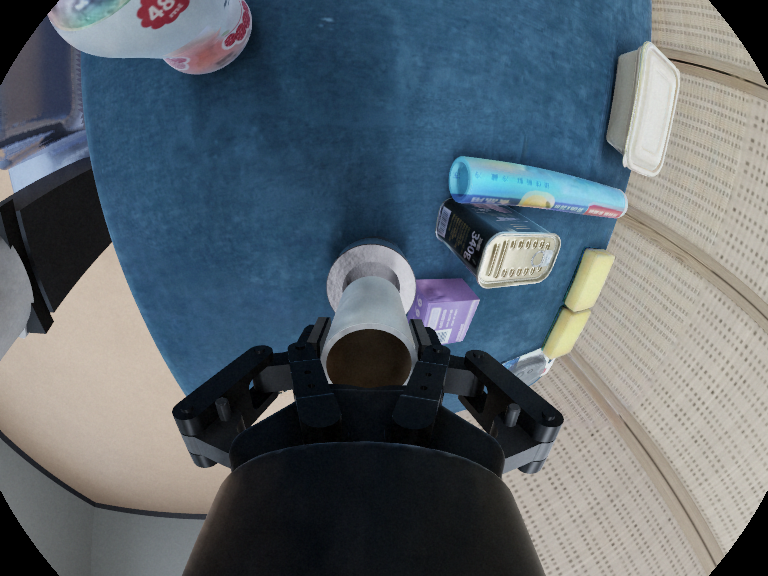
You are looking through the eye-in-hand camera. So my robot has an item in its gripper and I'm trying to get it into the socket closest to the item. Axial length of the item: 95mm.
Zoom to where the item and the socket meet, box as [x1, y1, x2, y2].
[270, 220, 460, 410]
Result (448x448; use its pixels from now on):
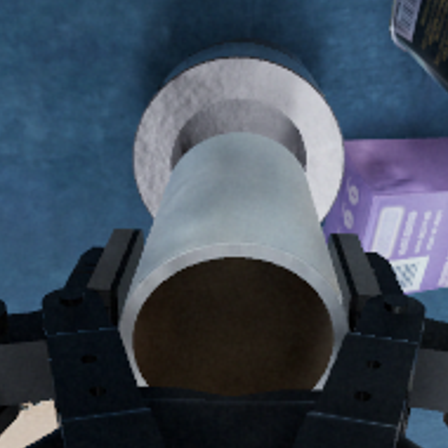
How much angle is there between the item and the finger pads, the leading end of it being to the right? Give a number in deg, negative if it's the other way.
0.0
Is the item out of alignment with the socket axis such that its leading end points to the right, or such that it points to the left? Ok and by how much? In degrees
0.0 degrees
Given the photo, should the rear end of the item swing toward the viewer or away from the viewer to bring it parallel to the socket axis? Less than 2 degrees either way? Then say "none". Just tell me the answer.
none
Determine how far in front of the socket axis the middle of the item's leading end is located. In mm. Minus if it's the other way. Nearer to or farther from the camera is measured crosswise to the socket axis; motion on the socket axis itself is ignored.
-3.3
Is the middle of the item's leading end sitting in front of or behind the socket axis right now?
Behind
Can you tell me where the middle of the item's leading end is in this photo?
x=237, y=199
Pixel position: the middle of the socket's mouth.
x=238, y=162
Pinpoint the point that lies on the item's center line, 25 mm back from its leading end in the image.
x=236, y=226
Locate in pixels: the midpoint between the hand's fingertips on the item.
x=235, y=273
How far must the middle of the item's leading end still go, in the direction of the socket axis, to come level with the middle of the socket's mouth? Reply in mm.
Hard to tell at this size: about 22 to 49 mm. A closer look would help.
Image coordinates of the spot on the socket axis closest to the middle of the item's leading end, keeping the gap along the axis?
x=237, y=190
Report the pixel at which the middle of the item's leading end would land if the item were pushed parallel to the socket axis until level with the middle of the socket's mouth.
x=238, y=171
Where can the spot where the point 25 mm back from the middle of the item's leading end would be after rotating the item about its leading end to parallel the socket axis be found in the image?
x=236, y=227
